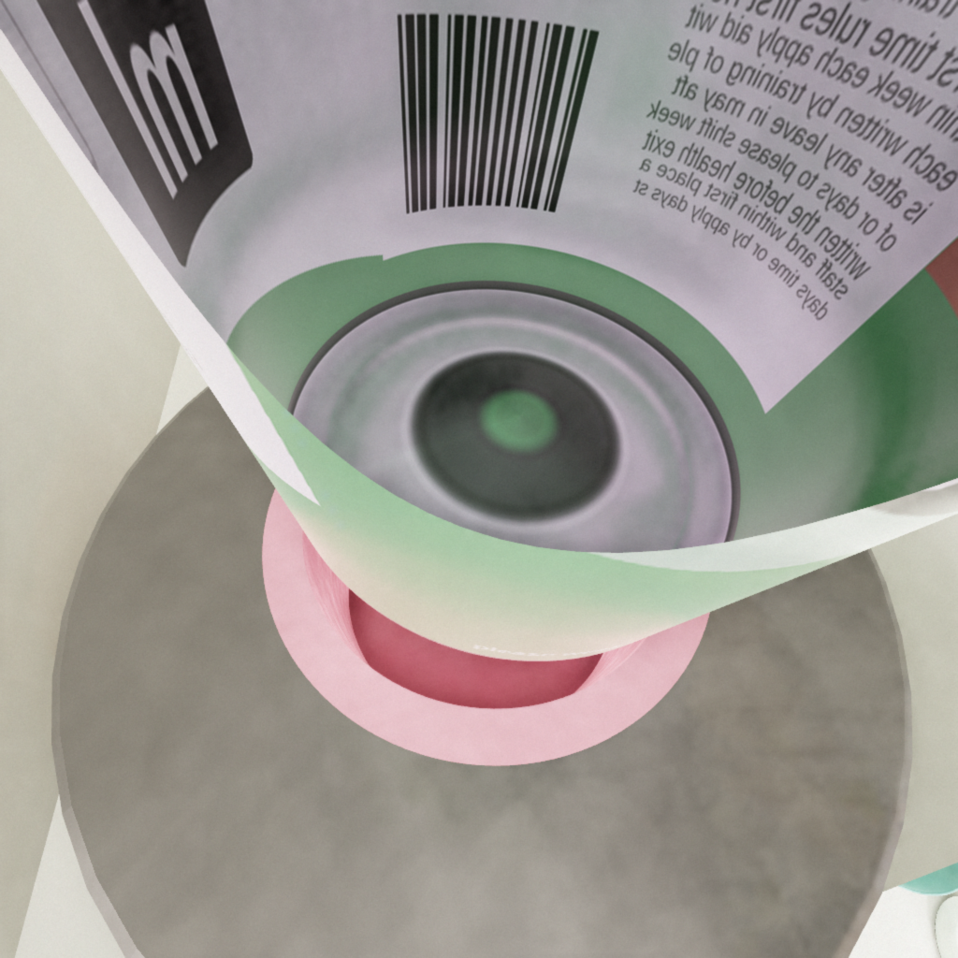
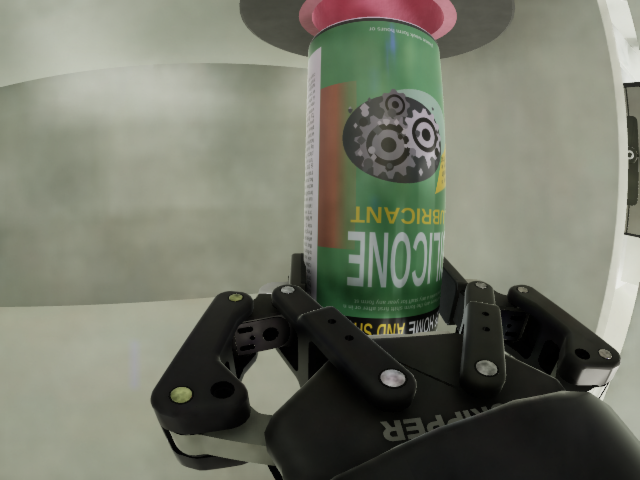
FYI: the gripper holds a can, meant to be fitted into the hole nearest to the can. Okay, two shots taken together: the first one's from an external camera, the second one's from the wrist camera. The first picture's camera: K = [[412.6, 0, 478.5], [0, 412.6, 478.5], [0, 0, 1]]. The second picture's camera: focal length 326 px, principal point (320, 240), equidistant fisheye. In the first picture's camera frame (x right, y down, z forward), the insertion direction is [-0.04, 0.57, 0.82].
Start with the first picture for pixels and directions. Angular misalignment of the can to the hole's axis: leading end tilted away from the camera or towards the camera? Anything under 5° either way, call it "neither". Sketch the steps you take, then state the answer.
If it were straight, the can would be seen about 41° from end-on
It's seen about 38° from end-on
Its rear end leans 41 - 38 = 3° towards the camera, so its leading end points away from the camera
Answer: neither
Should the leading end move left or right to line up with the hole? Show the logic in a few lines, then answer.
Leading end at (514, 435), hole at (491, 502)
Gap along the axis ≈ 17.8 mm
Pushed straight in, it lands at (504, 496)
Its miss has a component of 12.6 px right
Scale that way ≈ 5.25 px/mm
Offset = 12.6 / 5.25 = 2.4 mm
Answer: Left
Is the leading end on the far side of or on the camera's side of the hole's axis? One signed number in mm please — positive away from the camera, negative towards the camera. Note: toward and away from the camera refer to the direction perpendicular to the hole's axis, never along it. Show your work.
The first picture: leading end at (514, 435), hole at (491, 502)
The second picture: leading end at (373, 48), hole at (378, 20)
Let g be the gap along the axis, d the offset away from the first picture's camera, and s the offset to the right in the first picture
s ≈ 2.4 mm
In the first picture it looks 10.8 mm out along the axis: 0.53 g + 0.85 d - 0.02 s = 10.8
In the second picture it looks 15.2 mm out along the axis: 0.88 g + 0.29 d - 0.38 s = 15.2
Solving: g = 17.8 mm, d = 1.7 mm
Answer: 1.7
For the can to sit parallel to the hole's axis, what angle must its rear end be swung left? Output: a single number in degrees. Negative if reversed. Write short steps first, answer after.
Leading end at (514, 435)
30 mm back along its center line: (570, 245)
If it were straight, that would be at (547, 231)
The difference has a component of 23.9 px right
At about 10.55 px/mm, that's 23.9 / 10.55 = 2.3 mm
Its rear end leans asin(2.3 / 30) = 4° that way, so its leading end points left
Answer: 4
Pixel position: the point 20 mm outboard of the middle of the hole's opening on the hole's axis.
(499, 432)
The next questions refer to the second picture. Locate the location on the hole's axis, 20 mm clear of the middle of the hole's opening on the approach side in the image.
(379, 53)
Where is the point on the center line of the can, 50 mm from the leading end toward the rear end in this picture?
(375, 140)
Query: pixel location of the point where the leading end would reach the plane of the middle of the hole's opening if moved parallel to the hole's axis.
(372, 19)
